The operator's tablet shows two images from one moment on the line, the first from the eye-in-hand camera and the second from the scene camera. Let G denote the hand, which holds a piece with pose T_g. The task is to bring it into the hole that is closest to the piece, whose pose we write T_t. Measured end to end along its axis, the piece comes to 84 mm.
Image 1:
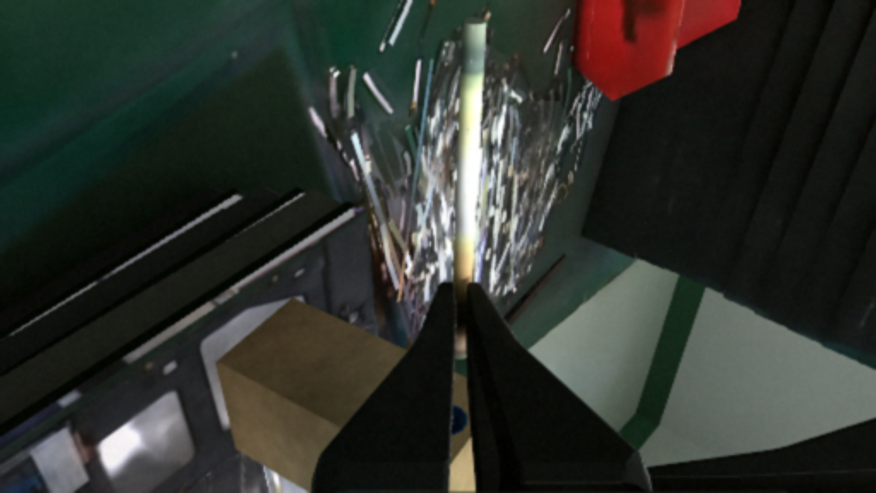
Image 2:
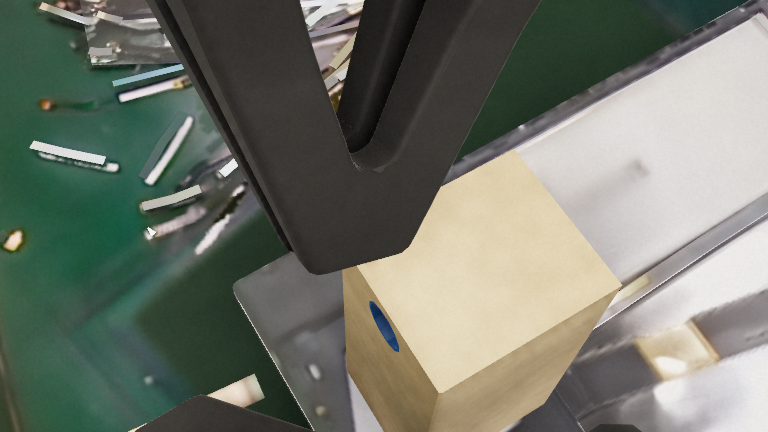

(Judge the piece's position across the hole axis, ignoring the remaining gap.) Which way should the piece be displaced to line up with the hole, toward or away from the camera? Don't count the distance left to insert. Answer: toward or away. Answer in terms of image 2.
away

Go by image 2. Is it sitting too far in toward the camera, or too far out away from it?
Too far in toward the camera

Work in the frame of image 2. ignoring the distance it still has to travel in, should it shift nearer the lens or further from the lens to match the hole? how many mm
further from the lens, 1.9 mm

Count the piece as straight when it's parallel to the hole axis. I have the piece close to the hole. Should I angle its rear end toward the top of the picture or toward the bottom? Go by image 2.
Bottom

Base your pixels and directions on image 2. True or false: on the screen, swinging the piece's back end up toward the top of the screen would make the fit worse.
True

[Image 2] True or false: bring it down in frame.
True

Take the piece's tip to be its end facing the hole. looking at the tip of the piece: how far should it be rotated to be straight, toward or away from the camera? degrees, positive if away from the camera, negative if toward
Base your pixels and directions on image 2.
+4°

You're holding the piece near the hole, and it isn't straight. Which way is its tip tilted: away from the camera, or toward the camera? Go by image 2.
toward
